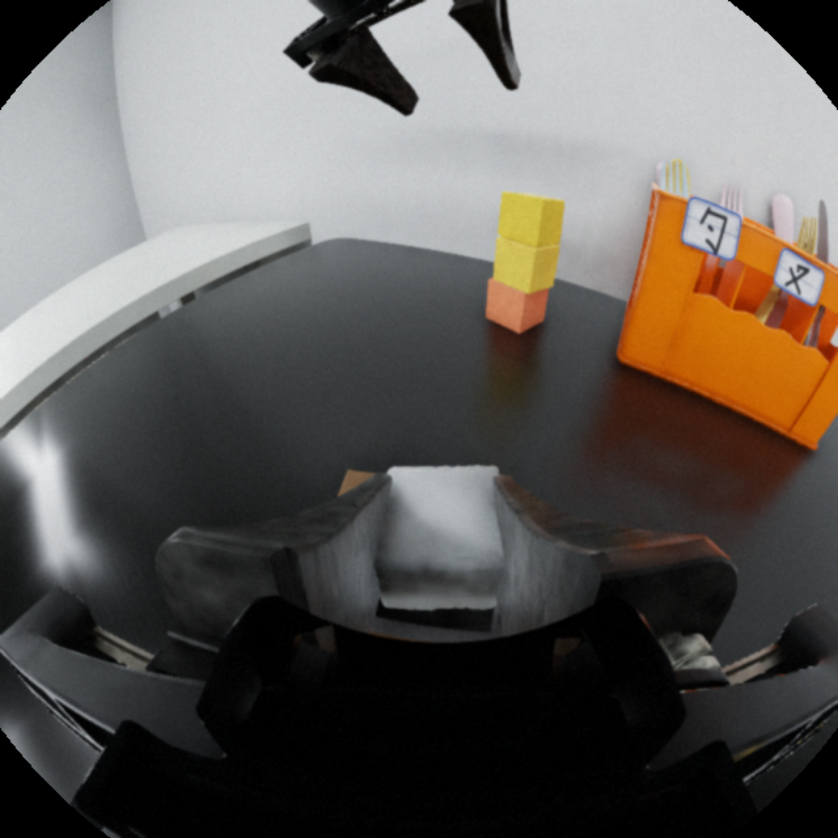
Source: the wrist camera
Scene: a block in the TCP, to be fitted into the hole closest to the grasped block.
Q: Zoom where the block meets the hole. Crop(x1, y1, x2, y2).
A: crop(290, 430, 550, 690)
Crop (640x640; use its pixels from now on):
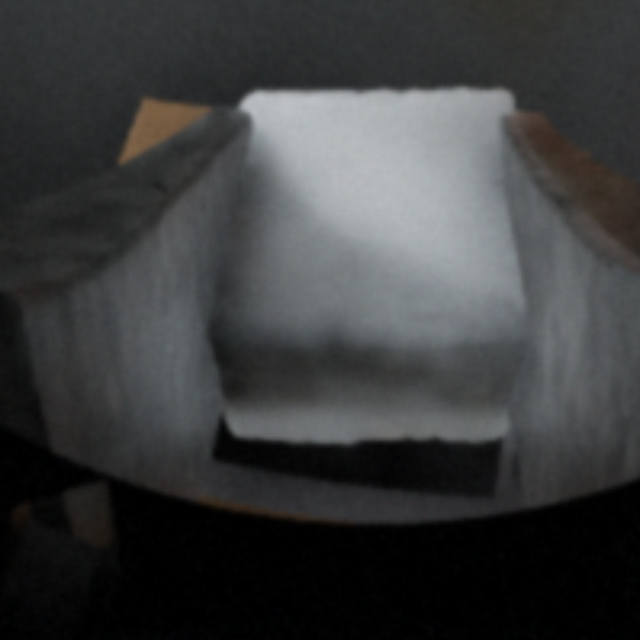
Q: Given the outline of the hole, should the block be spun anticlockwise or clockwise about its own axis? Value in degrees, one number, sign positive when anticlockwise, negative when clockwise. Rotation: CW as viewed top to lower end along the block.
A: -7.7
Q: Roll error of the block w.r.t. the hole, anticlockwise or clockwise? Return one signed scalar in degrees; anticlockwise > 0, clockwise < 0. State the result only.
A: 7.7
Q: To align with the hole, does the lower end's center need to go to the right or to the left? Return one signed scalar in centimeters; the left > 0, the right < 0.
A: -0.03
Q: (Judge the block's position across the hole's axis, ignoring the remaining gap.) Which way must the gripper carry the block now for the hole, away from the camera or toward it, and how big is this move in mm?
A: Toward the camera, 0.9 mm.
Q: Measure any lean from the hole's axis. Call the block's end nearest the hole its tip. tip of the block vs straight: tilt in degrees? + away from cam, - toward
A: -5.7°
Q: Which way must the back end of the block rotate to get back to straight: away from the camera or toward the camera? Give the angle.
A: Toward the camera, 5.7°
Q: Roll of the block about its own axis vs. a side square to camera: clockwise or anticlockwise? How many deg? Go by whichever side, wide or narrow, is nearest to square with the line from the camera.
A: 0.3 degrees clockwise
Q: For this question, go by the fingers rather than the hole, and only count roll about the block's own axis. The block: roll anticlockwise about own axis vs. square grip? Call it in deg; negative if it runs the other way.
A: 0.4
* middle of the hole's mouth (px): (370, 337)
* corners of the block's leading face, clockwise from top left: (247, 215), (494, 216), (514, 447), (219, 443)
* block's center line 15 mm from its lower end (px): (369, 261)
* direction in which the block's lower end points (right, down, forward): [0.04, 0.79, 0.61]
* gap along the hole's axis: 0.20 cm
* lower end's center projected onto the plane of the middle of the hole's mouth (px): (368, 330)
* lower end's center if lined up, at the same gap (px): (371, 331)
